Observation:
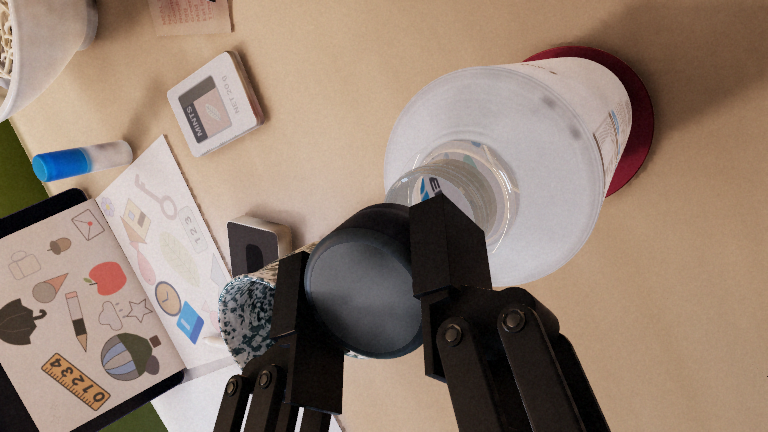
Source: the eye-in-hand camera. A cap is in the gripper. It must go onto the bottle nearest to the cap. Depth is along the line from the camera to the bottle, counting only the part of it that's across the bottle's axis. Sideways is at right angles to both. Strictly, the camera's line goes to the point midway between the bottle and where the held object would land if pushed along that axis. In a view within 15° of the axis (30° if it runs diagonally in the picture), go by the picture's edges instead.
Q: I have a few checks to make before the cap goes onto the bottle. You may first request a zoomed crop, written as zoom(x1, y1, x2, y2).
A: zoom(260, 110, 540, 390)
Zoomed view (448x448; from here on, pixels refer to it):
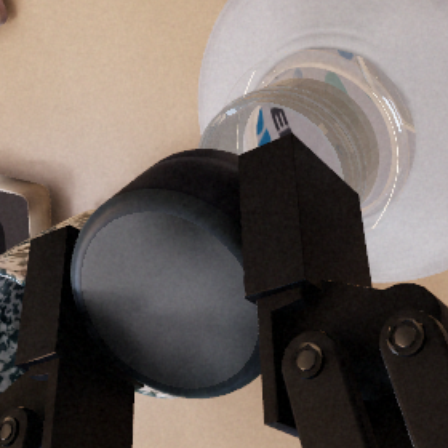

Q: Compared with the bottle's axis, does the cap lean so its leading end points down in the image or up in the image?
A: up

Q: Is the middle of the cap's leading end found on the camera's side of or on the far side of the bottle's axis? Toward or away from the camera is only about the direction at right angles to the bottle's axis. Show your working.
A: Leading end at (217,246), bottle at (267,180)
Gap along the axis ≈ 5.1 mm
Pushed straight on, it lands at (232,233)
Its miss has a component of 60.3 px away from the camera
Scale that way ≈ 5.61 px/mm
Offset = 60.3 / 5.61 = 10.7 mm
Final answer: far side

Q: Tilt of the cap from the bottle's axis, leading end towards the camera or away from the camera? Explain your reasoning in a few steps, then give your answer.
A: Leading end at (217,246)
10 mm back along its center line: (190,276)
If it were straight, that would be at (184,273)
The difference has a component of 3.0 px towards the camera
At about 5.65 px/mm, that's 3.0 / 5.65 = 0.5 mm
Its tail end leans asin(0.5 / 10) = 3° that way, so its leading end points away from the camera
Final answer: away

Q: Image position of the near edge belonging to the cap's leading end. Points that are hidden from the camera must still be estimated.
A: (291,189)

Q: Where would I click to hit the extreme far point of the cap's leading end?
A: (153,296)

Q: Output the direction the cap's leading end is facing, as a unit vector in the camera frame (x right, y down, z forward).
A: [0.40, -0.33, 0.86]

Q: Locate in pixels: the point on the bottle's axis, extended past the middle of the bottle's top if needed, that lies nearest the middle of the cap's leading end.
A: (252,191)

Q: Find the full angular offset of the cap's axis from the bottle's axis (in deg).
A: 6°
